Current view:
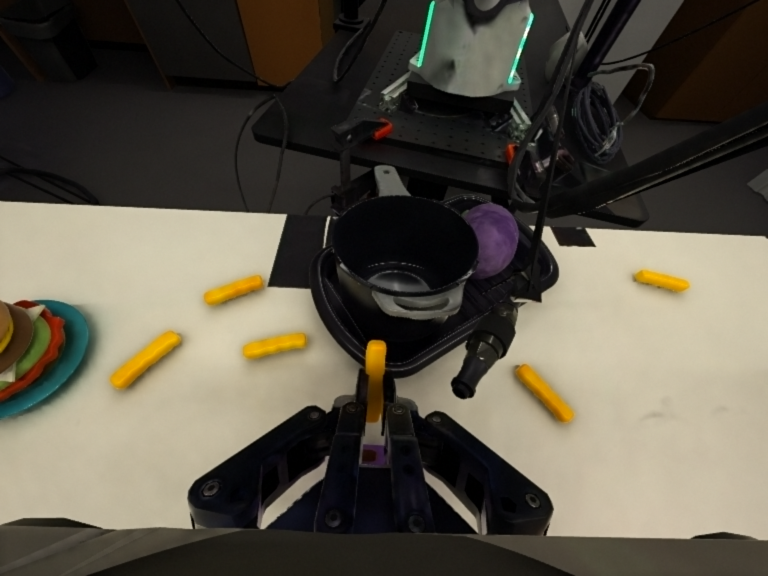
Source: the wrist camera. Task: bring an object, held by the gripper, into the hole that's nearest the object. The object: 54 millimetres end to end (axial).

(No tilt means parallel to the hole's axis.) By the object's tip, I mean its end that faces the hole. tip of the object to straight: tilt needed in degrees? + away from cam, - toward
-12°
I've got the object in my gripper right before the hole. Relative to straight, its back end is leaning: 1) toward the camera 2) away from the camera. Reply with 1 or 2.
1
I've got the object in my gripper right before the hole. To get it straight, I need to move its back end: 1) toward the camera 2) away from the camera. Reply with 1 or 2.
2
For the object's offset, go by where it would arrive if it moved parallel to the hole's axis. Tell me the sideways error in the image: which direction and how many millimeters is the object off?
Right, 1.9 mm
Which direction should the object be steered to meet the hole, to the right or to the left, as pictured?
It should be steered to the left.
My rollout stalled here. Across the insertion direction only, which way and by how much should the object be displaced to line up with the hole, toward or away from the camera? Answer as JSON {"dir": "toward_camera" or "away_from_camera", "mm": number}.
{"dir": "toward_camera", "mm": 4.7}
